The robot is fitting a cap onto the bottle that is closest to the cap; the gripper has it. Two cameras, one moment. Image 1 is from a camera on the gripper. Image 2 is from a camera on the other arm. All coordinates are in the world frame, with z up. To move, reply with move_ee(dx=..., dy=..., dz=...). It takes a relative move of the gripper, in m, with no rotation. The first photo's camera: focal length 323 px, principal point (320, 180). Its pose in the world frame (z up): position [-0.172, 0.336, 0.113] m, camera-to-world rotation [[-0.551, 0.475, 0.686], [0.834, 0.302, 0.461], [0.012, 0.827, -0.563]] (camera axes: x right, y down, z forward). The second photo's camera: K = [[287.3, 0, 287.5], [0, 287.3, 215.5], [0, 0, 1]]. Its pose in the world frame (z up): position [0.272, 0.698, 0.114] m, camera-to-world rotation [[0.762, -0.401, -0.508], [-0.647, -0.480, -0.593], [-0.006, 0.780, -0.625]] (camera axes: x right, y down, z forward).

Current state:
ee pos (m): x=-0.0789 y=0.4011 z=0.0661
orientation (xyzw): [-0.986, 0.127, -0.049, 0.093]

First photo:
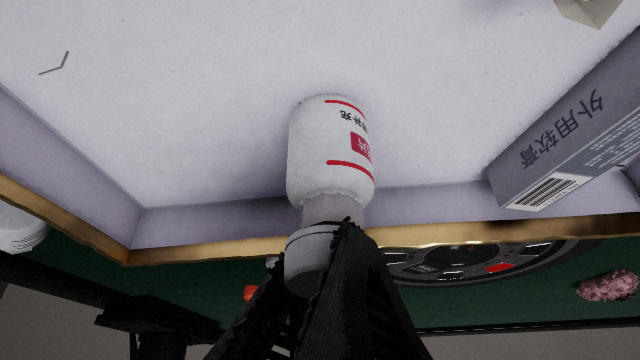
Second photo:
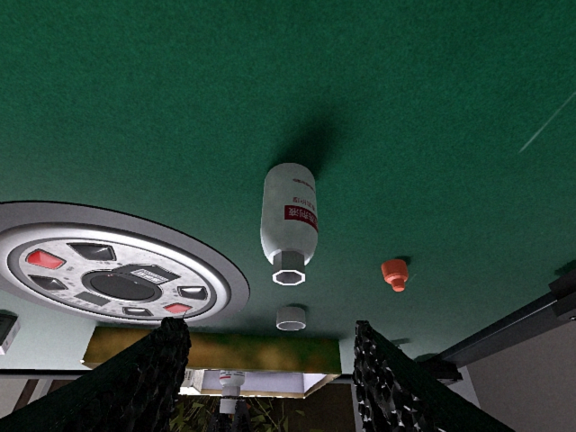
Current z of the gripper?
0.0661 m
